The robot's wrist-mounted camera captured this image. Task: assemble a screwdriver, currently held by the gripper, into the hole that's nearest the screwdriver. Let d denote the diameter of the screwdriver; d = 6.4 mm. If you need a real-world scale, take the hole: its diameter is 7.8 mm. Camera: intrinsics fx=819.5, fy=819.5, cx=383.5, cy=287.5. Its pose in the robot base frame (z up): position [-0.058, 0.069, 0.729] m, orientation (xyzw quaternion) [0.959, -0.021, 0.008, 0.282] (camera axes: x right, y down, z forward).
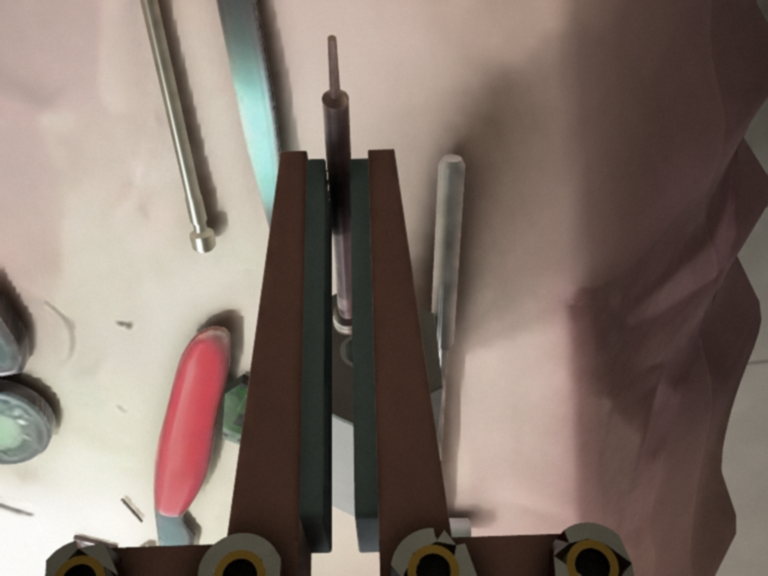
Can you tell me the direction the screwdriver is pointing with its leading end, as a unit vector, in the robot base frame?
[-0.03, -0.89, -0.46]
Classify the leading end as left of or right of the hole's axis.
Left
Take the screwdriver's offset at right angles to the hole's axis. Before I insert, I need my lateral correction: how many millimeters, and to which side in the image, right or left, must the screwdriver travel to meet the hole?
2.6 mm, right
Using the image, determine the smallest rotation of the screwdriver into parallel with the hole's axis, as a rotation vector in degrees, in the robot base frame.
[-9, 0, 0]
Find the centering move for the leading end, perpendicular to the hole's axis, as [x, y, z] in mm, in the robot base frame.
[2.6, 0.0, -0.1]
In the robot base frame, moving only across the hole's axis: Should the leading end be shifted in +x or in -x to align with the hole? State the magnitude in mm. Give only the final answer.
+x, 2.6 mm
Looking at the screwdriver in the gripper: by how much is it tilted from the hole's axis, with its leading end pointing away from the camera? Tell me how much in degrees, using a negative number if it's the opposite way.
+9
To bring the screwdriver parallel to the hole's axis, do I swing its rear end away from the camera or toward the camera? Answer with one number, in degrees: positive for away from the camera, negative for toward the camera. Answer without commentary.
+9
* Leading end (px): (348, 324)
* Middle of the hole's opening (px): (360, 350)
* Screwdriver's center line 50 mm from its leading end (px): (340, 186)
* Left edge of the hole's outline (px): (343, 351)
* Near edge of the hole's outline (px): (361, 364)
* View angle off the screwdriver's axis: 28 deg
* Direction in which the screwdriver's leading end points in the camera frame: [-0.01, 0.50, 0.86]
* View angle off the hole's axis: 35 deg
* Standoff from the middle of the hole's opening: 10.5 mm
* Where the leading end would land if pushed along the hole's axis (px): (349, 351)
